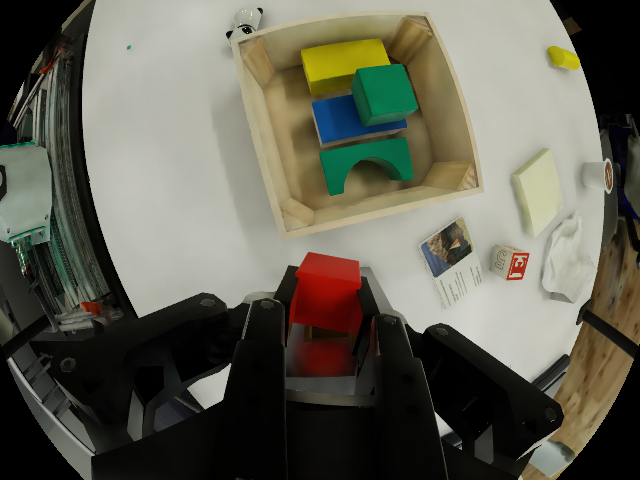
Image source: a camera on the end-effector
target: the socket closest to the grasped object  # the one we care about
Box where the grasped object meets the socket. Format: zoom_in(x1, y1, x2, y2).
zoom_in(260, 210, 410, 360)
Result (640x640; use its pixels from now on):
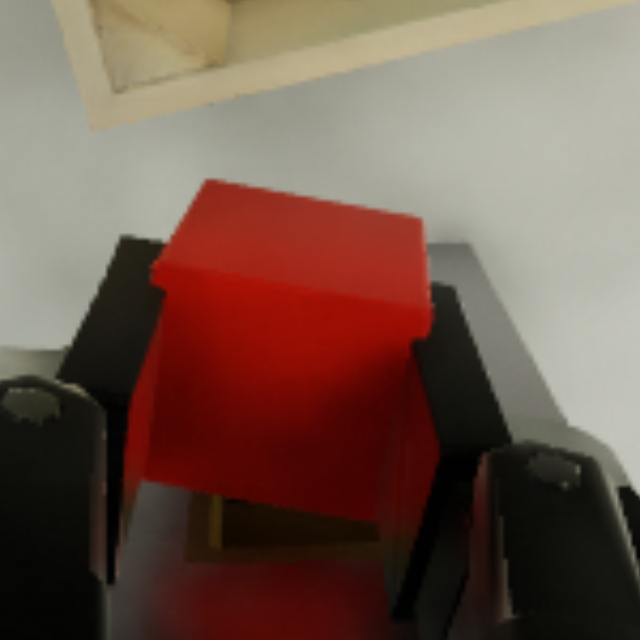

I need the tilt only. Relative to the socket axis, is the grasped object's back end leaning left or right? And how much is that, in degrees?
10 degrees right

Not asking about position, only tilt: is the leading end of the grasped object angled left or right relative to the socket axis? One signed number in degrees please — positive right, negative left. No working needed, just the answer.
-10

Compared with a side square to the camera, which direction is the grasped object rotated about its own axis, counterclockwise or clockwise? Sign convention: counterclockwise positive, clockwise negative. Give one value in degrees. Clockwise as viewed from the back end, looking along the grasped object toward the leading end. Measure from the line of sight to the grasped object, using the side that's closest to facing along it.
-1

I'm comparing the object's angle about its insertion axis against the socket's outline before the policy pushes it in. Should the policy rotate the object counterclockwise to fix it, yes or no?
Yes.

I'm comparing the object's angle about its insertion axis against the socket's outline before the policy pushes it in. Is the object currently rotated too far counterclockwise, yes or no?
No.

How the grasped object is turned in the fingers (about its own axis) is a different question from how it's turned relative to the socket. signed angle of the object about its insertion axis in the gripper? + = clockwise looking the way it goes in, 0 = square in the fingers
+6°

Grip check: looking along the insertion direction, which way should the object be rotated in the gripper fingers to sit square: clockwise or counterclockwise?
Counterclockwise

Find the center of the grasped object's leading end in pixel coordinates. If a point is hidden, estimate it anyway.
[268, 437]

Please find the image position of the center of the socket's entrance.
[330, 469]

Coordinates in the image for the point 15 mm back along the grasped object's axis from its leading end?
[287, 336]

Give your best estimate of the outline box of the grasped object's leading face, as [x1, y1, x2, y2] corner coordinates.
[128, 361, 383, 528]

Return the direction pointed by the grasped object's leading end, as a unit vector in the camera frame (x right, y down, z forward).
[-0.15, 0.95, 0.26]

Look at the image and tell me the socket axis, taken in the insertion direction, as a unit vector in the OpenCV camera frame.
[0.03, 0.97, 0.26]

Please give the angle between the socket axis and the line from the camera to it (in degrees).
55

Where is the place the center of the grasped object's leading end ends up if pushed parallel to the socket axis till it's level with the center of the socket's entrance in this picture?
[269, 471]
